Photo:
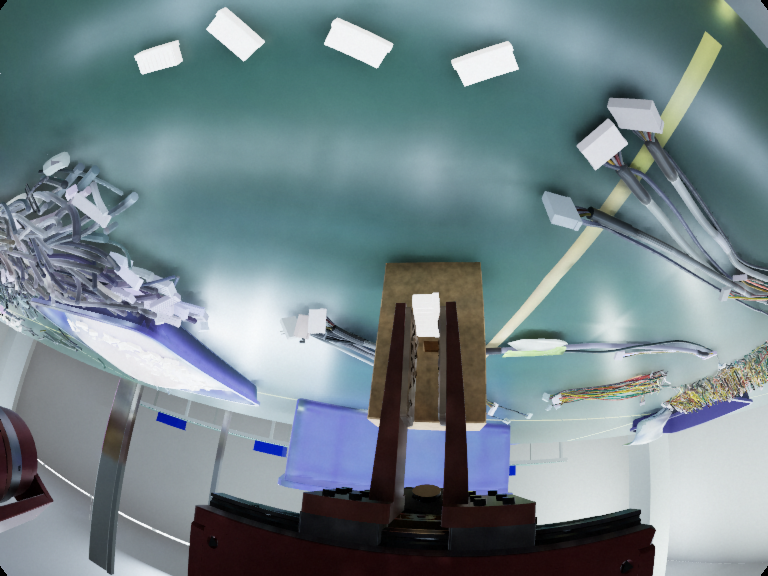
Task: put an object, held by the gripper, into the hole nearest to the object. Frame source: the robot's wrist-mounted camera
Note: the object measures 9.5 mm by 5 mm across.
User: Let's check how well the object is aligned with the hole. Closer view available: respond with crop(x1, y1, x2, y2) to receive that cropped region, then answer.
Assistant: crop(380, 270, 520, 410)
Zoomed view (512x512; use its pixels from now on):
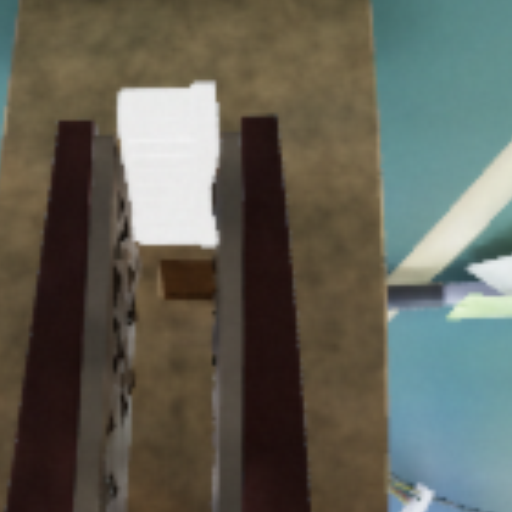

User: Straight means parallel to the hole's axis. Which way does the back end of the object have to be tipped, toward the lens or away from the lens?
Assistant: Toward the lens

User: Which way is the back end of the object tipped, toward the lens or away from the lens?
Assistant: Away from the lens

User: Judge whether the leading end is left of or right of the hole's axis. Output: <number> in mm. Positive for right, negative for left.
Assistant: -1.6

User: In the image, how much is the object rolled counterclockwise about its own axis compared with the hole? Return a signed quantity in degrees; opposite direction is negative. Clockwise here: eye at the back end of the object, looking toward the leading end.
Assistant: 2

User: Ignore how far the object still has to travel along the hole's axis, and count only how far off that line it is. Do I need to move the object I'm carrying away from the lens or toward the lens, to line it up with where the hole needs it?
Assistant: I need to move it away from the lens.

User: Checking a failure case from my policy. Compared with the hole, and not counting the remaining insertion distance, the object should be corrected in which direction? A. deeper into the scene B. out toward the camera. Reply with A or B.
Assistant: A
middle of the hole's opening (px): (195, 280)
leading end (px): (178, 229)
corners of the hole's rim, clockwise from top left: (158, 259), (234, 260), (233, 300), (156, 299)
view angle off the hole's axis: 22 degrees
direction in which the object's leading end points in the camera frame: [0.16, 0.70, 0.70]
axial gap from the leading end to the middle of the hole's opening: 30.2 mm
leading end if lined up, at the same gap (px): (187, 178)
